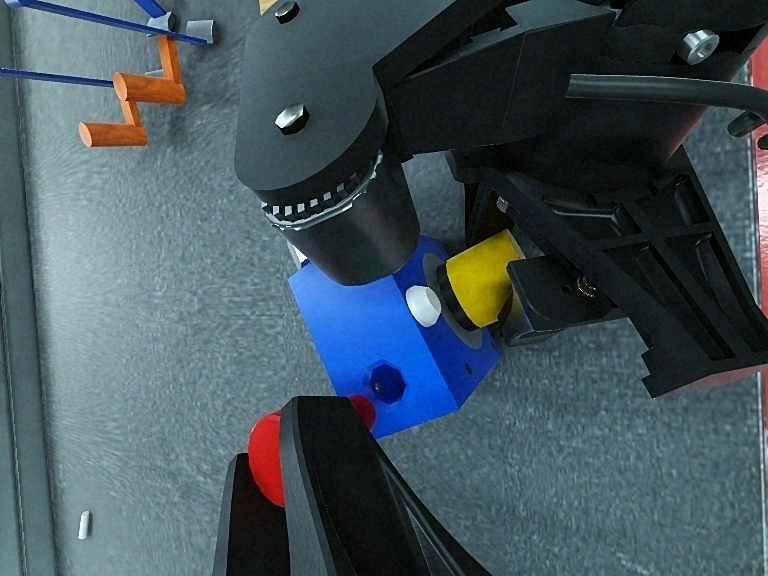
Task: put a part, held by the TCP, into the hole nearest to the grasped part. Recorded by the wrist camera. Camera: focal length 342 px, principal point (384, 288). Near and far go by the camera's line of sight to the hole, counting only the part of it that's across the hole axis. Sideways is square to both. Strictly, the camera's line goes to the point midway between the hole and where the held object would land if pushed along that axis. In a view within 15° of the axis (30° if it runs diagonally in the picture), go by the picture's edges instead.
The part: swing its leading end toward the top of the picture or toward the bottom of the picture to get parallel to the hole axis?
Up
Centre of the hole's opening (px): (384, 385)
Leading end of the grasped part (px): (363, 411)
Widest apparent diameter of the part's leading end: 36 px
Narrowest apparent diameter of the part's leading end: 27 px
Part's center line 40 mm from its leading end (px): (286, 456)
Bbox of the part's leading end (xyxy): [349, 393, 377, 428]
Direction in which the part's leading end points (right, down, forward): [0.51, -0.02, 0.86]
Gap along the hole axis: 0.0177 m
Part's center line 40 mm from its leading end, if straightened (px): (290, 460)
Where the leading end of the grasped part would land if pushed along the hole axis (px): (385, 396)
